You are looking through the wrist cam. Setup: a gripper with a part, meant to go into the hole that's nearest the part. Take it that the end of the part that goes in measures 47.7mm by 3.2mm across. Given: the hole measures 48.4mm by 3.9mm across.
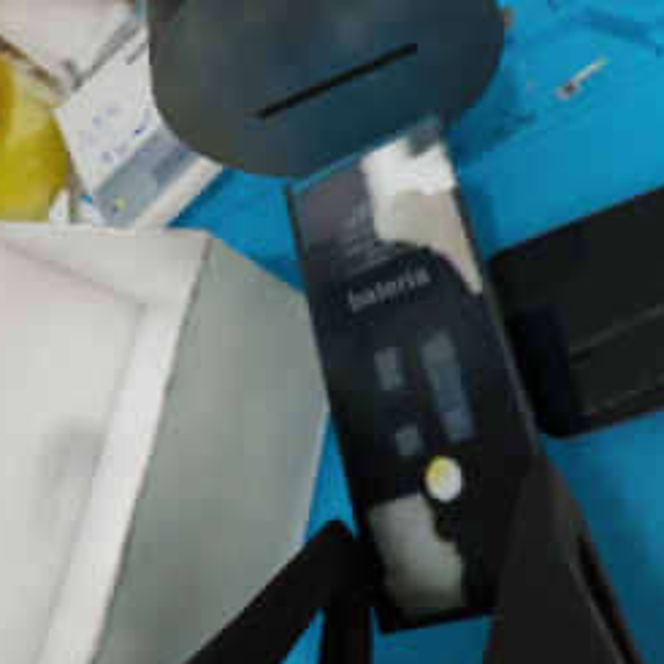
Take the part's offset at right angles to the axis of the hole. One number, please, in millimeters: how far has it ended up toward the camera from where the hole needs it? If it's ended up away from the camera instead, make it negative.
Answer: -4.7 mm
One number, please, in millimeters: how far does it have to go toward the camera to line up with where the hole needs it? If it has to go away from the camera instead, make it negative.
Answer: +4.7 mm
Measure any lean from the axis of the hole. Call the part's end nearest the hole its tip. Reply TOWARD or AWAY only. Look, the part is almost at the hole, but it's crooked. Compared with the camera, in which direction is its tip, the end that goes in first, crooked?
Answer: TOWARD
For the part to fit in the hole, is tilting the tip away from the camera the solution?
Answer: Yes
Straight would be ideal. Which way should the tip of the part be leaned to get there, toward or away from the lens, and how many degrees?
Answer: Away from the lens, 8°
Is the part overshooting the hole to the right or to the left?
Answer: right
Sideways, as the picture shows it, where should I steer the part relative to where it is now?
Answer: Further left
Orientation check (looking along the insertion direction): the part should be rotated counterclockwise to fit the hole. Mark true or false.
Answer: False
